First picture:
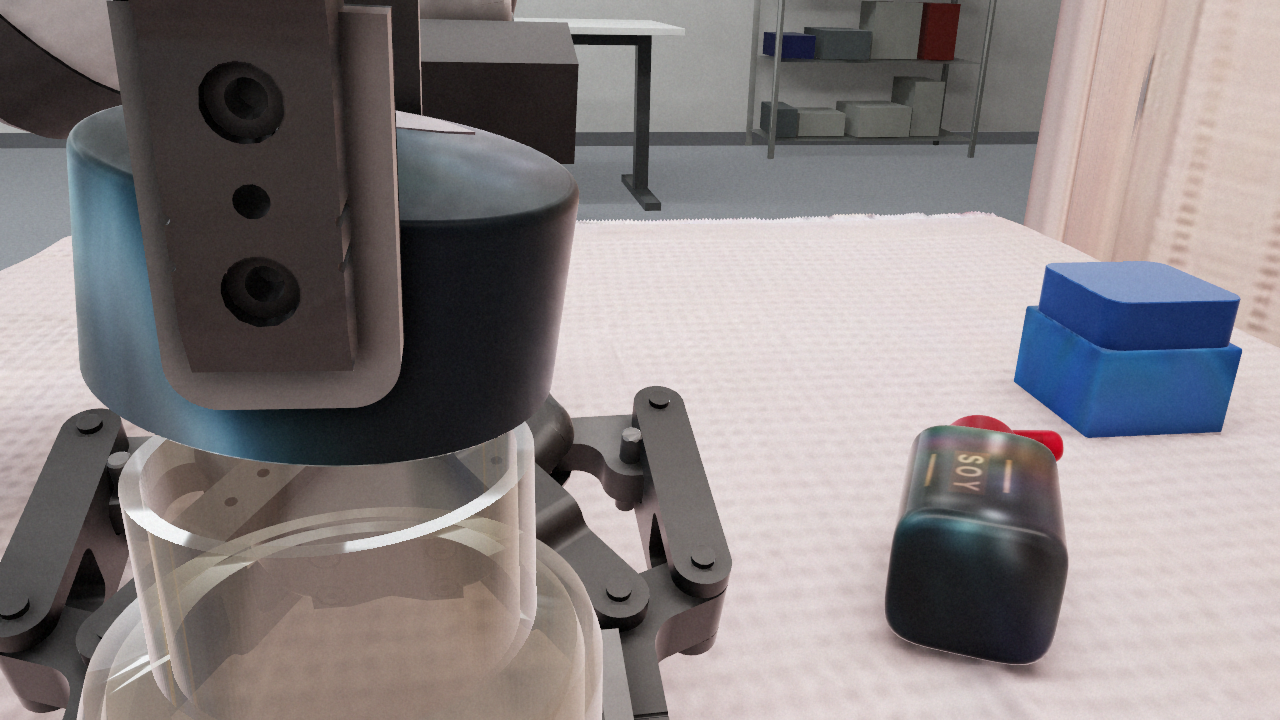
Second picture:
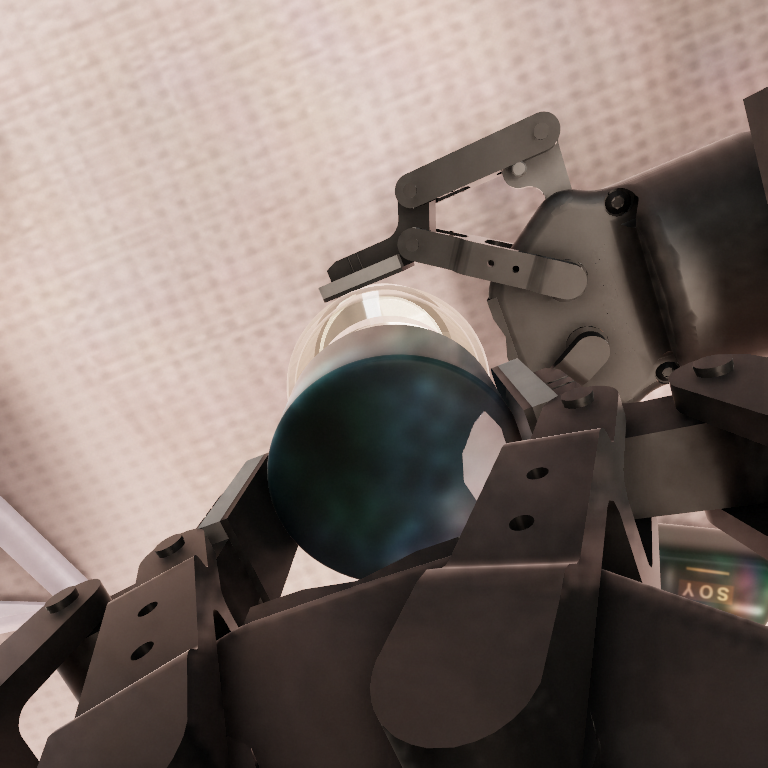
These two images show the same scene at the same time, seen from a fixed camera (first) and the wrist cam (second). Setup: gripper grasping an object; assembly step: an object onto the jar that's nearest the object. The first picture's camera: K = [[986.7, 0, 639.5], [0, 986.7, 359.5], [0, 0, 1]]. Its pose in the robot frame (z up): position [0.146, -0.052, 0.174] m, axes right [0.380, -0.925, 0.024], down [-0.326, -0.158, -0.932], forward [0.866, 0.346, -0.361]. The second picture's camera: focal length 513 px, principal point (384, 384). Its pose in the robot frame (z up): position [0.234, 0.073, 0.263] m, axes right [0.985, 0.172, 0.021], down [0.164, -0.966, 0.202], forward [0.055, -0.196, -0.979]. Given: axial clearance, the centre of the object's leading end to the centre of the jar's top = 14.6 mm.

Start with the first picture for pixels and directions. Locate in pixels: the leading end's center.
(332, 354)
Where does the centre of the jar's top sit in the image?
(337, 450)
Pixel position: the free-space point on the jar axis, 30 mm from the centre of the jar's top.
(316, 243)
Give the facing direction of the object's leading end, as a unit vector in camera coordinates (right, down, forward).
[-0.17, 0.90, 0.39]
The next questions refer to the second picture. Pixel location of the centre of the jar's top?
(392, 412)
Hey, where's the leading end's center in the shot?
(393, 428)
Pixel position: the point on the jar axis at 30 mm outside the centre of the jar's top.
(396, 443)
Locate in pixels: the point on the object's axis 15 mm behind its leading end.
(395, 454)
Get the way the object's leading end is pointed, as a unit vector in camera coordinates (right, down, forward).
[-0.01, -0.35, 0.94]
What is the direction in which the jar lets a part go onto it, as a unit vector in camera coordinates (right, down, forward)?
[-0.02, -0.20, 0.98]
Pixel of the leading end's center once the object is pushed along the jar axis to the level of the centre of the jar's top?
(391, 415)
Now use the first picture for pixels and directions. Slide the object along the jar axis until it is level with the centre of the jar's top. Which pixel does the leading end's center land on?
(341, 451)
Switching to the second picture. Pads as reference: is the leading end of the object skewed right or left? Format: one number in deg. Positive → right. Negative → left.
-0.3
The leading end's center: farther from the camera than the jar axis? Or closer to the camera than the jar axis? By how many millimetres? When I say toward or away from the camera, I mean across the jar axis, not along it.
1 mm farther
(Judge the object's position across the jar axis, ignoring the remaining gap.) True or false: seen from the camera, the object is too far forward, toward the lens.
False
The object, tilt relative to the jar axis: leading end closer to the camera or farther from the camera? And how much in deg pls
8.4 degrees closer
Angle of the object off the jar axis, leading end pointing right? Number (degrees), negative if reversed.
1.5
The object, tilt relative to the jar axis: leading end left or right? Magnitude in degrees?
1.5 degrees right
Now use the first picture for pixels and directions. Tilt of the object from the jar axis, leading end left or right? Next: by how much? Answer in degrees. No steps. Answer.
7.2 degrees left
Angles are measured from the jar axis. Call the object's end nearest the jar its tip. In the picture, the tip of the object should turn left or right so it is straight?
right
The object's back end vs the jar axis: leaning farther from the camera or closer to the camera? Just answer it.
closer
